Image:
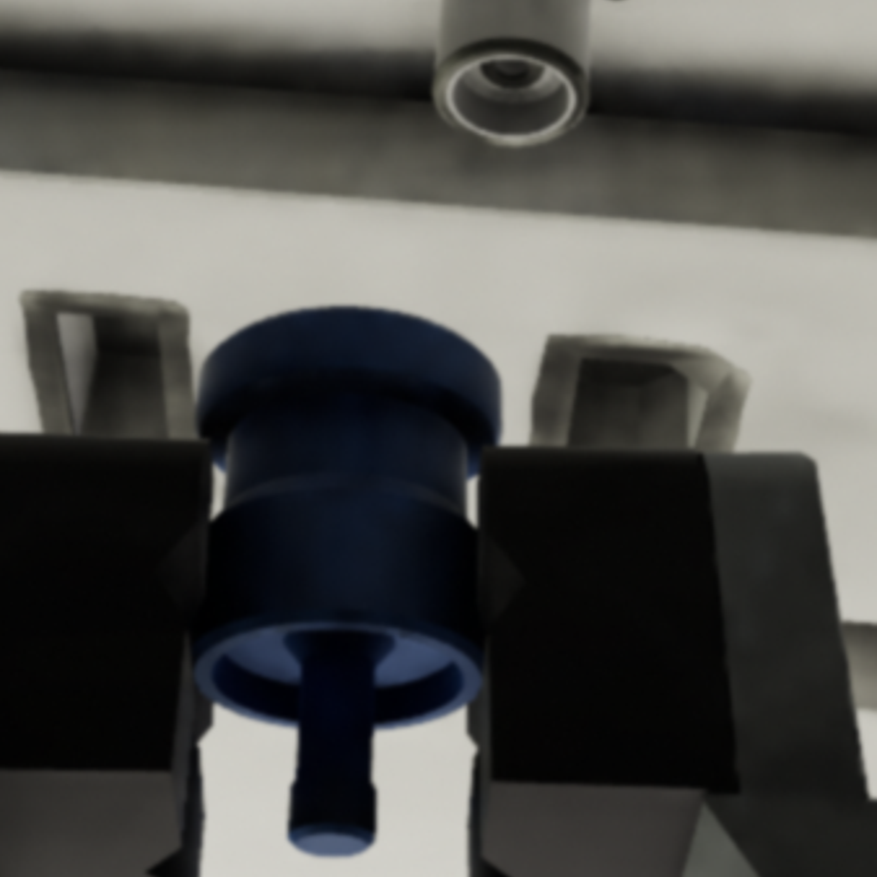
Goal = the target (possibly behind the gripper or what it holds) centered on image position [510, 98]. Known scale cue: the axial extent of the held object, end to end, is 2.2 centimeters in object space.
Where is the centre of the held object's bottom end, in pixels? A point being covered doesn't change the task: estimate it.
(350, 380)
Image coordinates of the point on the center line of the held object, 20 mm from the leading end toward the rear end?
(334, 789)
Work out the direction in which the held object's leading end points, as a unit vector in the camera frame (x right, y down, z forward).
[0.02, -0.79, 0.61]
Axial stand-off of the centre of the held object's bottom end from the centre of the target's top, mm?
17.3 mm
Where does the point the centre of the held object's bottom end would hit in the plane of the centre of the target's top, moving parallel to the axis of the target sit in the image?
(379, 110)
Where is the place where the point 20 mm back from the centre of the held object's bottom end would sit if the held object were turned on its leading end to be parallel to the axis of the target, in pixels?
(307, 776)
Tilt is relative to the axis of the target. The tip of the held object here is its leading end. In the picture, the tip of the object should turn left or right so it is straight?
right
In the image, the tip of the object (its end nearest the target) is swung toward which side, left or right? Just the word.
left
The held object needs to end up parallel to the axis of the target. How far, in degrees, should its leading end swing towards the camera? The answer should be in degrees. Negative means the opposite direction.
-4
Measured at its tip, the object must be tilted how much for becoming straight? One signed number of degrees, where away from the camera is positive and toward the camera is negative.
+4°
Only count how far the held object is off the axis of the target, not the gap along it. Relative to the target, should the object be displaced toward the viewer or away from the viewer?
Toward the viewer
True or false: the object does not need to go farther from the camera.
True
